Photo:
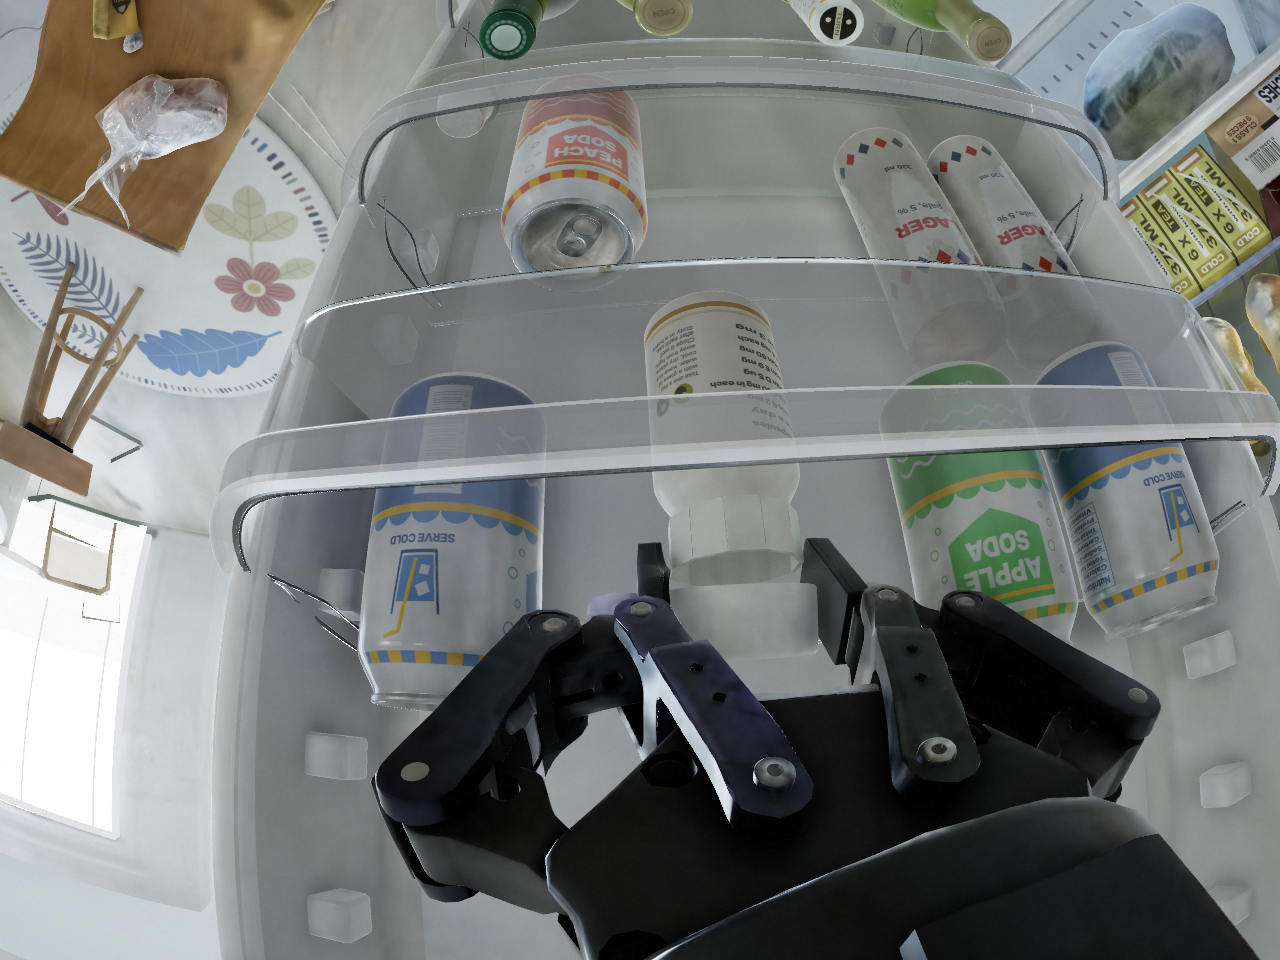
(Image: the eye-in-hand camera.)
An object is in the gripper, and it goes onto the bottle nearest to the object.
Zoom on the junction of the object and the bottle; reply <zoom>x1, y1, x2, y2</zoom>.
<zoom>600, 470, 870, 740</zoom>
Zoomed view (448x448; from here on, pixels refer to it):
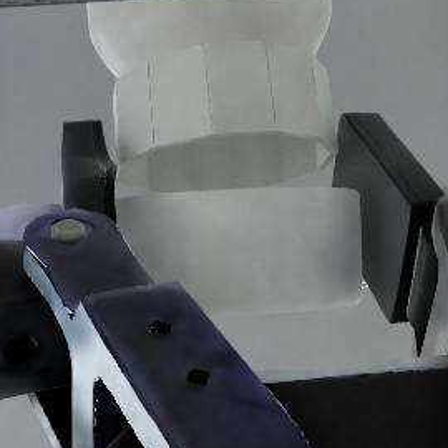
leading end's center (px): (228, 200)
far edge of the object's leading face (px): (230, 208)
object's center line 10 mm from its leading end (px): (230, 259)
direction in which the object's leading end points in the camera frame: [-0.01, -0.96, 0.27]
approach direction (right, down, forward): [-0.04, -0.90, 0.42]
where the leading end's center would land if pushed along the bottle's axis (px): (225, 167)
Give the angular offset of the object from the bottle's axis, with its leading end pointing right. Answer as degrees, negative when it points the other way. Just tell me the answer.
3
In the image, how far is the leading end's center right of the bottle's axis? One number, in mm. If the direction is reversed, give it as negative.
0
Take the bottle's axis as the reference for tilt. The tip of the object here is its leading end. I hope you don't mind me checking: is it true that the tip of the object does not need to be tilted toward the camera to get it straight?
Yes
